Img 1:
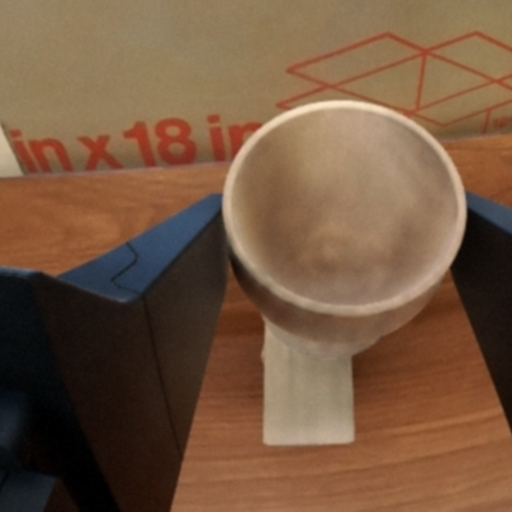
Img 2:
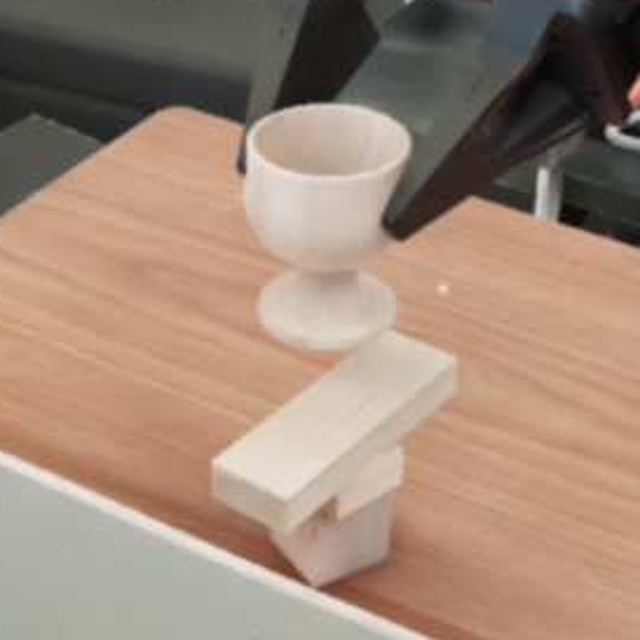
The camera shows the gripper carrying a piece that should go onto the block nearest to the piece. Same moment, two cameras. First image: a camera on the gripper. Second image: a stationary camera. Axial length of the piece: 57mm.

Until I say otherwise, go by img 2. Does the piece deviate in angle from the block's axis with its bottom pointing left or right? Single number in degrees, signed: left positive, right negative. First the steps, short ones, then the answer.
Bottom at (327, 313)
50 mm back along its center line: (329, 163)
If it were straight, that would be at (328, 165)
The difference has a component of 0.6 px right
At about 3.54 px/mm, that's 0.6 / 3.54 = 0.2 mm
Its tail end leans asin(0.2 / 50) = 0° that way
Final answer: 0
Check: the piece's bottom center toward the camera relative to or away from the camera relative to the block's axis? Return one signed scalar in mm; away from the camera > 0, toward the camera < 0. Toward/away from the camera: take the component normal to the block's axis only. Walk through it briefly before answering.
Img 2: bottom at (327, 313), block at (338, 406)
Img 1: bottom at (328, 289), block at (307, 315)
Let g be the gap along the axis, d the offset away from img 2's camera, and s the offset to the right in img 2
s ≈ -3.9 mm
In img 2 it looks 28.1 mm out along the axis: 0.8 g + 0.6 d = 28.1
In img 1 it looks 7.6 mm out along the axis: 0.27 g - 0.75 d - 0.61 s = 7.6
Solving: g = 31.8 mm, d = 4.5 mm
Final answer: 4.5
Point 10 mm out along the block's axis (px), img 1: (307, 307)
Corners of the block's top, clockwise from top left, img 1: (266, 203), (343, 201), (355, 442), (262, 444)
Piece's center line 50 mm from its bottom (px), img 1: (342, 212)
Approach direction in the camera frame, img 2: [-0.01, 0.77, 0.64]
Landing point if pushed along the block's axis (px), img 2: (326, 397)
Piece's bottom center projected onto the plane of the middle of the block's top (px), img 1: (324, 319)
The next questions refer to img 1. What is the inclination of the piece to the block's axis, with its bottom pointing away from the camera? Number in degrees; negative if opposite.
1
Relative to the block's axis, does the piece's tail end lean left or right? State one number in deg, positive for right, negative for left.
1
